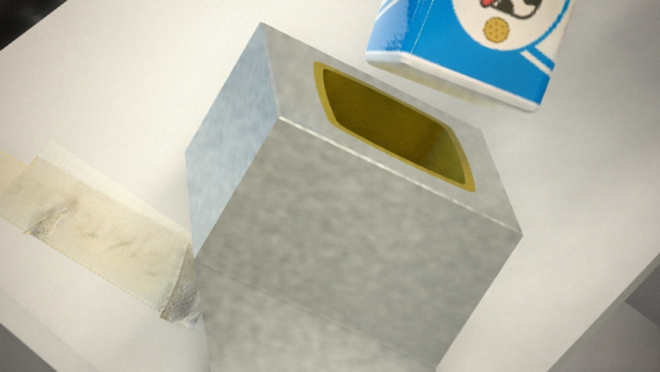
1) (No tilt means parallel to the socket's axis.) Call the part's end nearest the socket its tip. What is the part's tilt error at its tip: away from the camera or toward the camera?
The tip is off by 20° toward the camera.
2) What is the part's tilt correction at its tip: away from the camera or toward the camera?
The tip needs 20° away from the camera.
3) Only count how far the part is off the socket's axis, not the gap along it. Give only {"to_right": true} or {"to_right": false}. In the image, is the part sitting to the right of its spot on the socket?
{"to_right": true}
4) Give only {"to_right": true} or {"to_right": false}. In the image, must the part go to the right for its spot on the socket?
{"to_right": false}
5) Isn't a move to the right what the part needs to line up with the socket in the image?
No
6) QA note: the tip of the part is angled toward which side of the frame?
Right
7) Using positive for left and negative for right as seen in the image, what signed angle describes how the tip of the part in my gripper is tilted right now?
-12°
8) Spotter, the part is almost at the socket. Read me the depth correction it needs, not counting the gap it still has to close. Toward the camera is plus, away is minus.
-21.1 mm
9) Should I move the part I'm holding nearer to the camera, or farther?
I should move it farther.
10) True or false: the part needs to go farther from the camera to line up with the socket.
True
